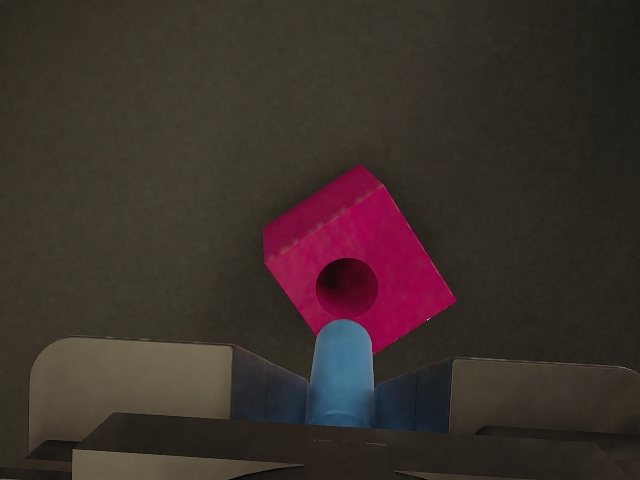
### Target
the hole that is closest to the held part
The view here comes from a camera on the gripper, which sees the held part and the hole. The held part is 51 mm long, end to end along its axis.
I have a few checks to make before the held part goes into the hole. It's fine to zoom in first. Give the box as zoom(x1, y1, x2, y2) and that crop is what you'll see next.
zoom(220, 200, 500, 480)
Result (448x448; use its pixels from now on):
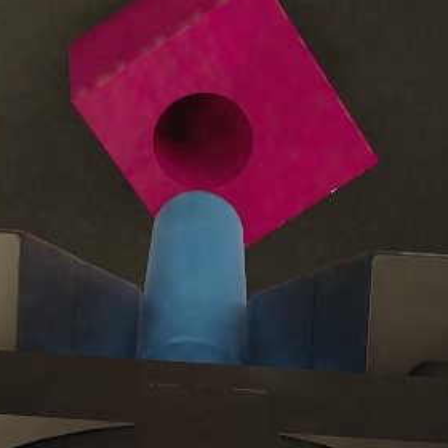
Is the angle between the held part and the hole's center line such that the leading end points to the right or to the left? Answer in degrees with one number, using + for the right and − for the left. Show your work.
Leading end at (198, 231)
30 mm back along its center line: (195, 314)
If it were straight, that would be at (222, 309)
The difference has a component of 27.5 px to the left
At about 6.54 px/mm, that's 27.5 / 6.54 = 4.2 mm
Its rear end leans asin(4.2 / 30) = 8° that way, so its leading end points to the right
Answer: 8
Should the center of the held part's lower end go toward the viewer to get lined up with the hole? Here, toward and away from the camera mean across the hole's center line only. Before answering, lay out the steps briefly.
Leading end at (198, 231), hole at (203, 141)
Gap along the axis ≈ 28.9 mm
Pushed straight in, it lands at (180, 175)
Its miss has a component of 24.5 px away from the viewer
Scale that way ≈ 4.59 px/mm
Offset = 24.5 / 4.59 = 5.3 mm
Answer: Yes
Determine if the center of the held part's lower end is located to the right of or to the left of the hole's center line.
Left
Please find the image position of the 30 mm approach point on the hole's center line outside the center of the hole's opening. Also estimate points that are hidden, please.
(225, 194)
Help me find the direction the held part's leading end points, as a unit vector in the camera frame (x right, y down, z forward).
[0.05, -0.28, 0.96]
